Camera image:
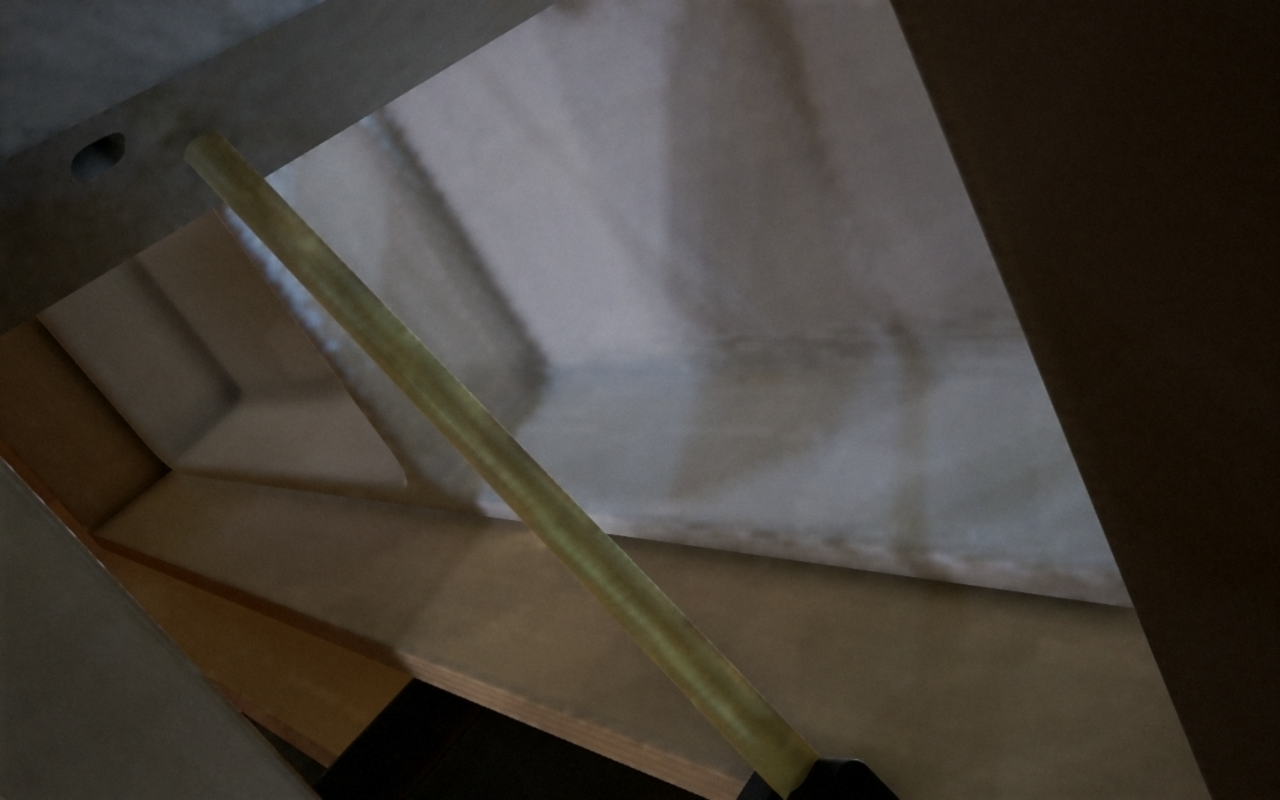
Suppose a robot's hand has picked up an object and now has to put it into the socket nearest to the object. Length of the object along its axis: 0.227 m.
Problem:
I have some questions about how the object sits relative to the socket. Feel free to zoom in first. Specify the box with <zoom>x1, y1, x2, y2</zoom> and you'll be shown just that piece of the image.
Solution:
<zoom>0, 0, 450, 450</zoom>
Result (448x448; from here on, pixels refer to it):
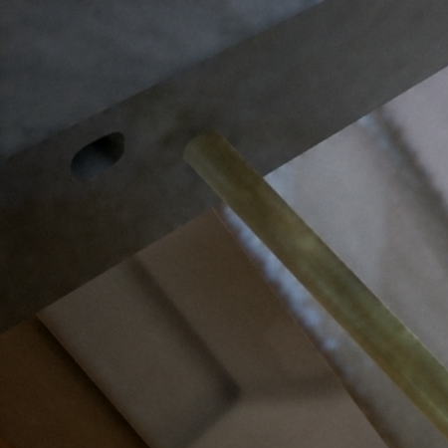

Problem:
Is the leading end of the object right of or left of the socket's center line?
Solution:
right

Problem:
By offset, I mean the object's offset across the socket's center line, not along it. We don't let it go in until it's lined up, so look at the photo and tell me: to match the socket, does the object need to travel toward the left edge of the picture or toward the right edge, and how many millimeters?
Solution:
Toward the left edge, 7.9 mm

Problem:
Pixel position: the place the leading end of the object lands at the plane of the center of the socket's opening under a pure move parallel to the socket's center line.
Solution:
x=187, y=131

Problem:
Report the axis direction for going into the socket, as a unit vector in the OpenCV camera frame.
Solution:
[-0.69, -0.72, -0.05]

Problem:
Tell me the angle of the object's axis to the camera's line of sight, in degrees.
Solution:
71°

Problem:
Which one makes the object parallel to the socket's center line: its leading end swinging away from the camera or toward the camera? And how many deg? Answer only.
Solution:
away, 5°

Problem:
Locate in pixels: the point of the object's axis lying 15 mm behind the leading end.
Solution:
x=303, y=253

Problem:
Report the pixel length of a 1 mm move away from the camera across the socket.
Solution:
5.4

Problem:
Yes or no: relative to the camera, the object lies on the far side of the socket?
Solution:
Yes

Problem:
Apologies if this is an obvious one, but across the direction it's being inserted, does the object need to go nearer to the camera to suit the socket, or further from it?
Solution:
nearer

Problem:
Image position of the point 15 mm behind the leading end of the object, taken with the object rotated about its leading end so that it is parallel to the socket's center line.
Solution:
x=303, y=249

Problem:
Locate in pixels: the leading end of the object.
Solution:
x=199, y=143

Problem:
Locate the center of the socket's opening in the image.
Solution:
x=98, y=156

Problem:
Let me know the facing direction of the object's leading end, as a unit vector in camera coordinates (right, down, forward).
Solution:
[-0.67, -0.73, -0.12]

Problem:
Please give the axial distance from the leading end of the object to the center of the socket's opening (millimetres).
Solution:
1.7 mm
